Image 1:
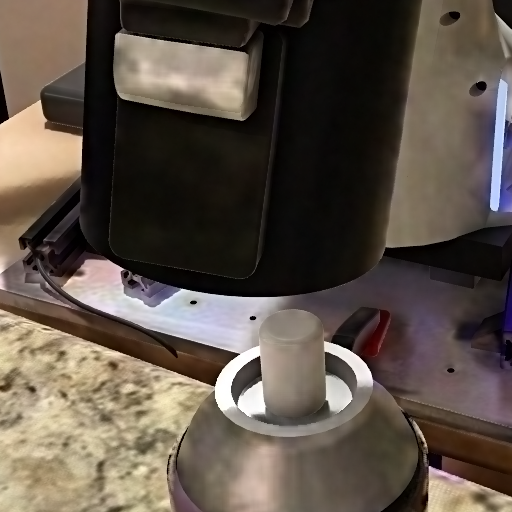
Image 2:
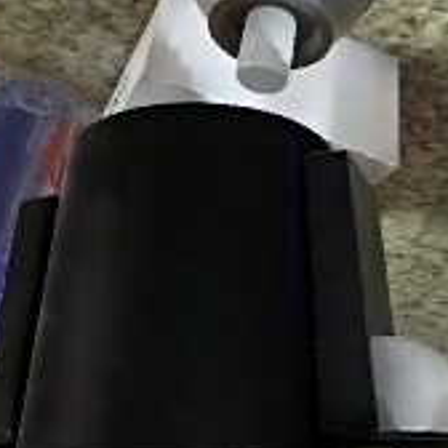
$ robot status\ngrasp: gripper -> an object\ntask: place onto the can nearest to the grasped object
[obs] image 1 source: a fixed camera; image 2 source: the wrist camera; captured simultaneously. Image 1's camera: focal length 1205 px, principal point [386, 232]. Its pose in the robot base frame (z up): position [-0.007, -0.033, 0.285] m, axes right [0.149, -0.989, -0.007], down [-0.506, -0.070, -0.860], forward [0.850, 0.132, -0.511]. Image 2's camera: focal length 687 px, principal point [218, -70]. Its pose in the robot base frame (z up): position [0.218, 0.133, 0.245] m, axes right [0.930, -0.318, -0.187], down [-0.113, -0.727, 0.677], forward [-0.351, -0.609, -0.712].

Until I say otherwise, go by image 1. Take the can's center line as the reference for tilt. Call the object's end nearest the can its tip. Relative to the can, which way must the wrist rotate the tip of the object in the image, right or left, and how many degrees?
Right, 9 degrees

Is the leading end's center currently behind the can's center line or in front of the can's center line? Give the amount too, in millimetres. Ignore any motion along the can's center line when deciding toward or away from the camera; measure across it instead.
In front, 4.2 mm

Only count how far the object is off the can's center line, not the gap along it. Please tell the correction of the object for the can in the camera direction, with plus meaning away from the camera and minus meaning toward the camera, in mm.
+4.2 mm

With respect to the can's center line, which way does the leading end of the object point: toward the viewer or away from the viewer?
Toward

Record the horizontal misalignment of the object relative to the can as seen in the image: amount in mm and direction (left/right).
8.5 mm left

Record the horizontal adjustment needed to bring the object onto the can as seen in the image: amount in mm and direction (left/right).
8.5 mm right
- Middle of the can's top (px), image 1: [290, 324]
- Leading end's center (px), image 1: [235, 226]
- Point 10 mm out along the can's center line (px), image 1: [288, 278]
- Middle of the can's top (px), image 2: [261, 81]
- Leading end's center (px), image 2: [202, 165]
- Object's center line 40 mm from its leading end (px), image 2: [191, 415]
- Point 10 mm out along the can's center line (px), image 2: [254, 120]
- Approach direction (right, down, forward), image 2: [0.19, -0.68, 0.71]
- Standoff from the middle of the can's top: 24.1 mm
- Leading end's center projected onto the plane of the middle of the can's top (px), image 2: [224, 63]
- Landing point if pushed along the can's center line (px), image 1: [245, 341]
